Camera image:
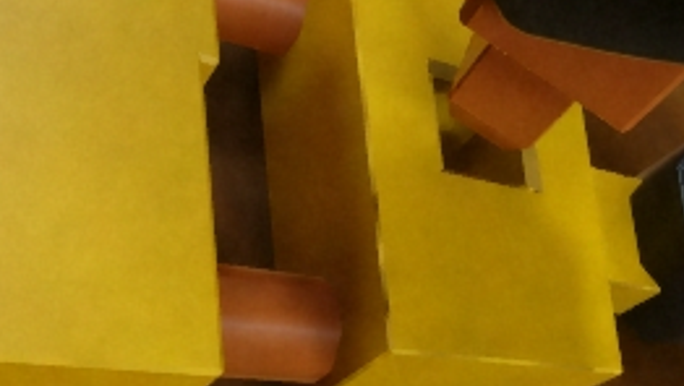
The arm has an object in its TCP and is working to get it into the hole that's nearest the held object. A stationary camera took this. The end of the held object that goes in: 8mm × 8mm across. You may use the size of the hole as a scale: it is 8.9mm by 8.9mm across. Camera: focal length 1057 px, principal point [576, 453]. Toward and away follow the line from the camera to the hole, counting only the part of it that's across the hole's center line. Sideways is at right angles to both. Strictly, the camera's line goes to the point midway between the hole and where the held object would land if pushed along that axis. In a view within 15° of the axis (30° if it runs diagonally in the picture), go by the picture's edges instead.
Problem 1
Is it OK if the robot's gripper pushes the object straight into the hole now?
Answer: Not yet. Swing the object's rear end 5 deg down in the image and 2 deg away from the camera, pivoting on its leading end. Roll it 26 deg counterclockwise, as seen from its rear end. Move the object 1.1 mm down in the image and 1.3 mm away from the camera. Then guide it straight in.

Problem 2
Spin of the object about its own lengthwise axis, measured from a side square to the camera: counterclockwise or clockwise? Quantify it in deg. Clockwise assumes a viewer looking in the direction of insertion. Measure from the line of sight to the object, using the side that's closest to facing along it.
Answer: Counterclockwise, 14 deg

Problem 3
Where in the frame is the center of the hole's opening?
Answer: [486, 127]

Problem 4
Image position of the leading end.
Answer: [485, 110]

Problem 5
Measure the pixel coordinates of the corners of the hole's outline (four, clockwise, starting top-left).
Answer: [433, 65], [523, 91], [537, 186], [445, 166]

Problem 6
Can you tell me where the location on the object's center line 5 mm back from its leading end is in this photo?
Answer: [513, 77]

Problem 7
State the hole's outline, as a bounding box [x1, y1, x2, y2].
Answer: [433, 65, 537, 186]

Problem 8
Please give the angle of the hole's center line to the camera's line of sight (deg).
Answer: 46 deg

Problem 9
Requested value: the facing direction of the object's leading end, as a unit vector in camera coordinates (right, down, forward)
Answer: [-0.53, 0.28, 0.80]

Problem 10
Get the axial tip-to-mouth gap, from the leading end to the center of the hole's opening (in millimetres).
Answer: 2.4 mm

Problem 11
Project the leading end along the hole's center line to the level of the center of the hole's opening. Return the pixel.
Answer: [469, 124]
